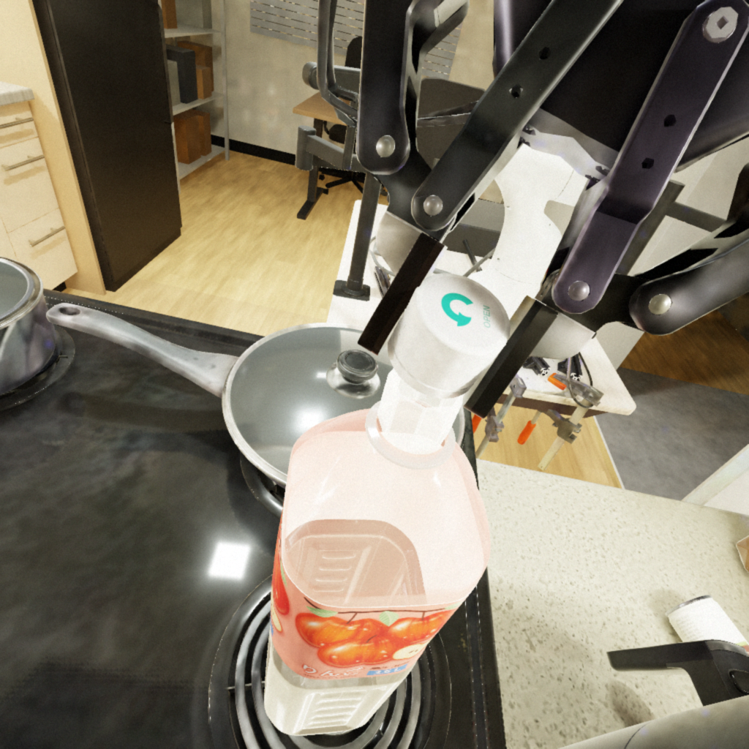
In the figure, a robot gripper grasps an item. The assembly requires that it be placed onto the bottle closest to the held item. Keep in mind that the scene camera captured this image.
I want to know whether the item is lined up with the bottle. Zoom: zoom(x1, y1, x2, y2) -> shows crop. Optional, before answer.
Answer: zoom(300, 240, 500, 440)
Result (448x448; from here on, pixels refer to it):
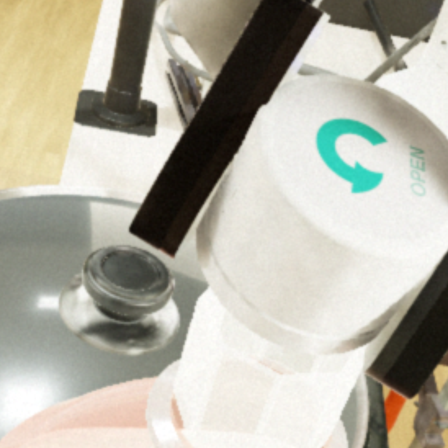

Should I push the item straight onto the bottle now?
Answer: No. Swing the item's top 10 deg to the left and 12 deg further from the camera, pivoting on its lower end. Shift the item 1.2 mm to the right and 5.4 mm nearer to the camera. Then slide it straight on.
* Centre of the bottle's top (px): (285, 318)
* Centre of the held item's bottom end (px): (297, 261)
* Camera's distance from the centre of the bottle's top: 13.9 cm
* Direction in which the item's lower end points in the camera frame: [-0.28, 0.54, 0.79]
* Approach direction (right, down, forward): [-0.19, 0.74, 0.65]
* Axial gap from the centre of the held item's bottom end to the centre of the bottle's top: 6.5 mm
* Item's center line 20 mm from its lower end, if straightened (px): (339, 145)
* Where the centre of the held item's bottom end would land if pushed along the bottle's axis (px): (285, 294)
